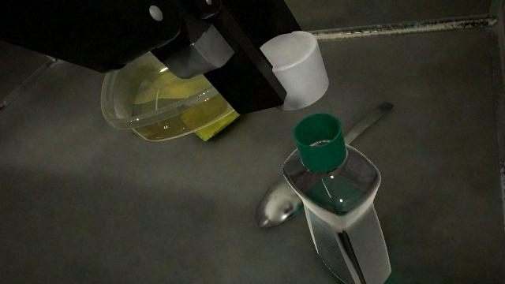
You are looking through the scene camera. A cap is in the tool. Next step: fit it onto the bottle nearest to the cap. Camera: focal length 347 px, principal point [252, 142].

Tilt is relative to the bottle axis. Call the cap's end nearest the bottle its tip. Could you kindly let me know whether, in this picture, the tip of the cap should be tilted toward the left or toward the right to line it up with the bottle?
The tip should be tilted toward the left.

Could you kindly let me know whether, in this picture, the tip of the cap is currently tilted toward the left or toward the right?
The tip is tilted toward the right.

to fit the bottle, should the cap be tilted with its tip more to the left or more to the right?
left

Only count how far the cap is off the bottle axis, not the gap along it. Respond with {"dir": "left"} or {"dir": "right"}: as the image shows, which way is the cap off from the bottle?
{"dir": "left"}

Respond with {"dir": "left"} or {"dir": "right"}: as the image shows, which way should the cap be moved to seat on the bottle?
{"dir": "right"}

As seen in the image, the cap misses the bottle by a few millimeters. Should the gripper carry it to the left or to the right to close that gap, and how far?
To the right, 2.8 mm
